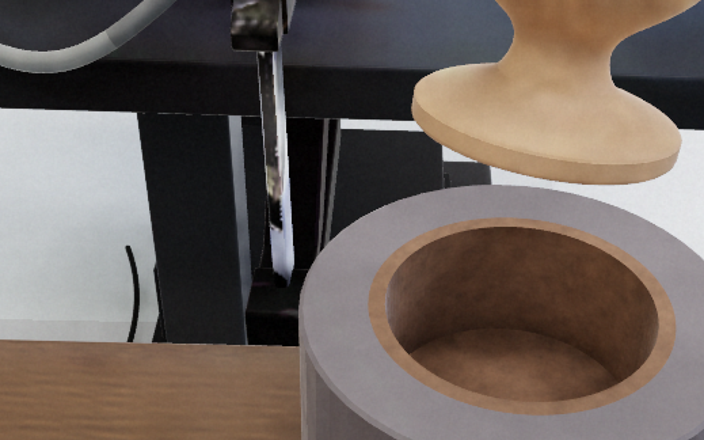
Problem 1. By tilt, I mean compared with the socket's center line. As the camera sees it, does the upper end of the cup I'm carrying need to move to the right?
No

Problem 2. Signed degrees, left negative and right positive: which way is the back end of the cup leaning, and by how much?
+4.7°

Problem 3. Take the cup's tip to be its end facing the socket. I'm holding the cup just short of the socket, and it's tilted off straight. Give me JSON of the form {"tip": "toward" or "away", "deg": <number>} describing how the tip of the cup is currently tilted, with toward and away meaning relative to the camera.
{"tip": "toward", "deg": 12.7}

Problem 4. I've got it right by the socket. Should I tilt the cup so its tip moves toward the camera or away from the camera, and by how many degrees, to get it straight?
Tip away from the camera, 12.7°
